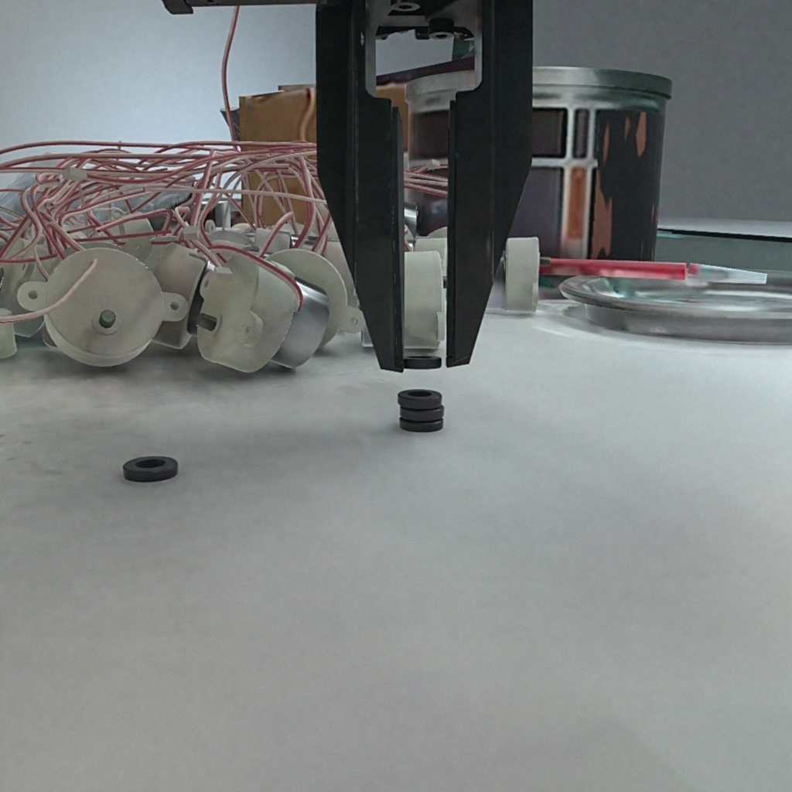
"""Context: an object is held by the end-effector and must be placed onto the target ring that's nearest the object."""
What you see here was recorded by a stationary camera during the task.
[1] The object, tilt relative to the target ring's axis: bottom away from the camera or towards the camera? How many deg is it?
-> Towards, 5 degrees
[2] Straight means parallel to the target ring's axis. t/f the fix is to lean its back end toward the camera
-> true
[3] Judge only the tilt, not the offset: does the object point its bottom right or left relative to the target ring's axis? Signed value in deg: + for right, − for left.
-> 0
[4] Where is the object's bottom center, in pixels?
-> (419, 367)
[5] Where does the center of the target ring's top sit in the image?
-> (419, 393)
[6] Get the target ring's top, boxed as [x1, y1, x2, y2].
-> [397, 388, 442, 398]
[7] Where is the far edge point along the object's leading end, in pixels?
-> (419, 365)
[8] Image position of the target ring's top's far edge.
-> (419, 388)
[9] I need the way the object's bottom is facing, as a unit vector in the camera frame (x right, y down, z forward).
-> [-0.01, 0.99, 0.13]
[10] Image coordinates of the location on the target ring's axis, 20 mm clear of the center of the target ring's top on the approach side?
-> (421, 299)
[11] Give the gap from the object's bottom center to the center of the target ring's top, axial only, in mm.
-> 5.2 mm
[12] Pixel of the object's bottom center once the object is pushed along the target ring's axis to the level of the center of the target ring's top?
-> (419, 391)
